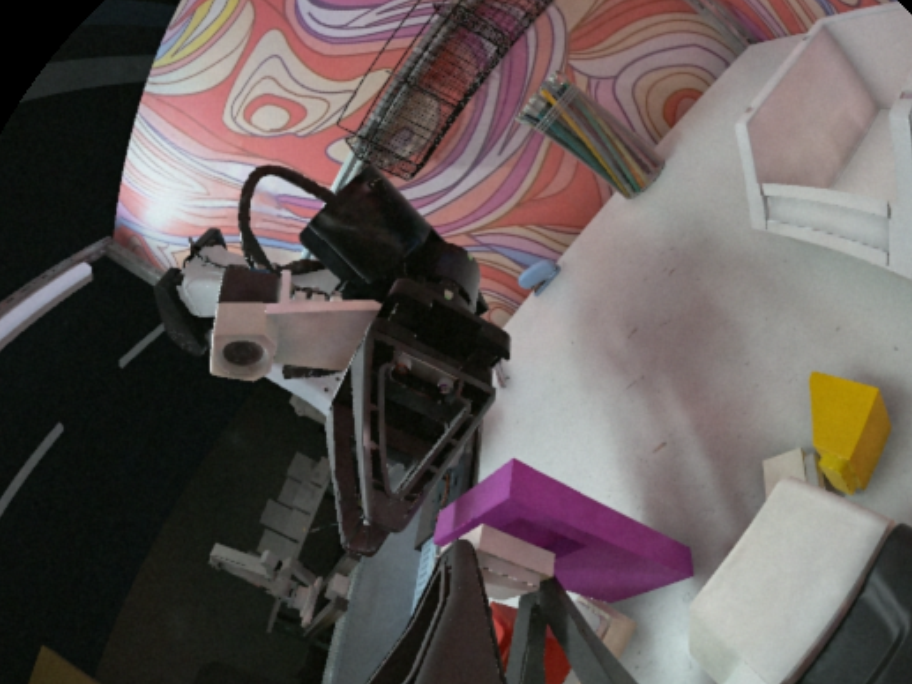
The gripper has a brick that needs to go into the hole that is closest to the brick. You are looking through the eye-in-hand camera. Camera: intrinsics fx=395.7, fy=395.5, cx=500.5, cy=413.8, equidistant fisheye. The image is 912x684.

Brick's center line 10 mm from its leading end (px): [492, 575]
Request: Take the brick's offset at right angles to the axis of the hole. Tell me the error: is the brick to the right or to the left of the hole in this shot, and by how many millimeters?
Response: To the left, 11.8 millimeters
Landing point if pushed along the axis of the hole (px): [497, 540]
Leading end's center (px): [496, 551]
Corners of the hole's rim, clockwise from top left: [470, 544], [520, 516], [588, 545], [533, 568]
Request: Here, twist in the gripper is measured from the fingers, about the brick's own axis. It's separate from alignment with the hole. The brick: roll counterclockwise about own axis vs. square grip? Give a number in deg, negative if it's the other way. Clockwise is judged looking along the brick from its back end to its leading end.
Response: -1
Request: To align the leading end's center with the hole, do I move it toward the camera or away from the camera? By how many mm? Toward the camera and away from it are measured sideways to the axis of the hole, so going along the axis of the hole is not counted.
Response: Away, 2.1 mm
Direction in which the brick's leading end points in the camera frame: [0.14, -0.71, 0.69]
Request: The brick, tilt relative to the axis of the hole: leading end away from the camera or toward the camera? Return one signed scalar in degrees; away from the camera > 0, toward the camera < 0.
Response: 0
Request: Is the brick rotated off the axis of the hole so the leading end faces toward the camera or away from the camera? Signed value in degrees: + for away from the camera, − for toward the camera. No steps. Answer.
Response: 0
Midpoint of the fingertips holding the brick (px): [499, 563]
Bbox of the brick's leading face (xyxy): [441, 523, 555, 573]
